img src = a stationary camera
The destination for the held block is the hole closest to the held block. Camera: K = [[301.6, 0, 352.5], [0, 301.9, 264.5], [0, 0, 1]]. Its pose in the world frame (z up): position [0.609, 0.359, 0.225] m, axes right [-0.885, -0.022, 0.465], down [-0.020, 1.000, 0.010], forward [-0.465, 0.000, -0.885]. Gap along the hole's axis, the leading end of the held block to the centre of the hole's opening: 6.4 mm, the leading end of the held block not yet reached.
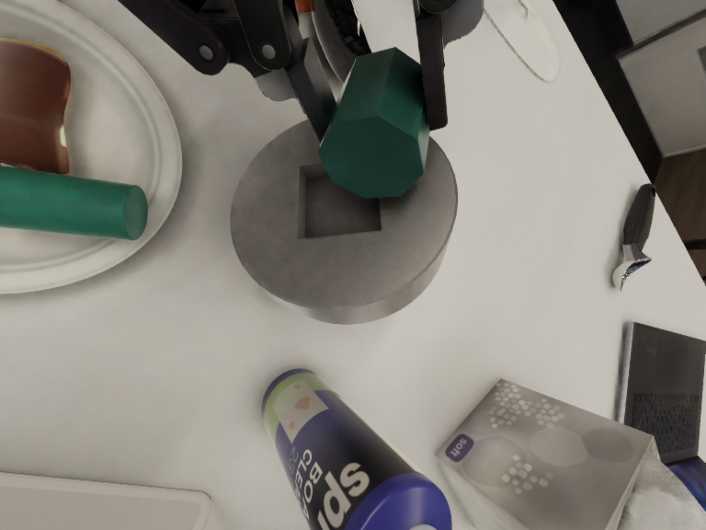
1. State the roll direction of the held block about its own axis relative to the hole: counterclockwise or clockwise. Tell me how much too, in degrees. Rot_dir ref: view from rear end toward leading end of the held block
12.5° clockwise
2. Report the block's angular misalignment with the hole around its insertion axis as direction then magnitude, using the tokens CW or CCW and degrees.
CW 12.5
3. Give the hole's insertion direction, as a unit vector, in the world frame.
[-0.57, 0.35, -0.74]
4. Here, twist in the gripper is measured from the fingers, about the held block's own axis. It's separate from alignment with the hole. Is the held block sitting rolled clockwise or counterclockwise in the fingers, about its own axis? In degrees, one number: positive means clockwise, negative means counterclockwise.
10.9
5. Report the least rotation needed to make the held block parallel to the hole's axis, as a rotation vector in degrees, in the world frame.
[-10, -10, 3]
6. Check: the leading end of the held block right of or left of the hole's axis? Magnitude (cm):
2.66 cm right
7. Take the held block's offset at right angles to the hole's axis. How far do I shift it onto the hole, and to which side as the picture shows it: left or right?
26.6 mm to the left
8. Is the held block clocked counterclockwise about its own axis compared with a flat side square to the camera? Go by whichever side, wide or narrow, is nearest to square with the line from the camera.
No
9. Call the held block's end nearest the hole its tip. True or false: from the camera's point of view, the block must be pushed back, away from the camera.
False
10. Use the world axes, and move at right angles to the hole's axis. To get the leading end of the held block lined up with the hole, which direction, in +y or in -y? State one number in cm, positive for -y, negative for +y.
-1.15
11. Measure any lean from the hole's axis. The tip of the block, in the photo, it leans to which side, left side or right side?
right
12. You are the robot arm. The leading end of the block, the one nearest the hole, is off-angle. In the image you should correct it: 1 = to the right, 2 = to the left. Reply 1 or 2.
2
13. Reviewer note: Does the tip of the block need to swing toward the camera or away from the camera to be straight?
The tip needs to swing 11.8° away from the camera.
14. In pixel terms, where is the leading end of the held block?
x=389, y=164
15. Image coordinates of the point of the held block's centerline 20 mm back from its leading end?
x=378, y=126
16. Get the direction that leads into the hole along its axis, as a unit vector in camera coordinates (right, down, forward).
[0.16, 0.36, 0.92]
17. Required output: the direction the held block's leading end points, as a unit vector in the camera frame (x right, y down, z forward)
[0.32, 0.50, 0.80]
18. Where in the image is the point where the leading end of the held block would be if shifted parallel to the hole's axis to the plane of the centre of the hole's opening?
x=390, y=173
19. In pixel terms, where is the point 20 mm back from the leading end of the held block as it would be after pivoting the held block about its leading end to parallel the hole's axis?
x=387, y=130
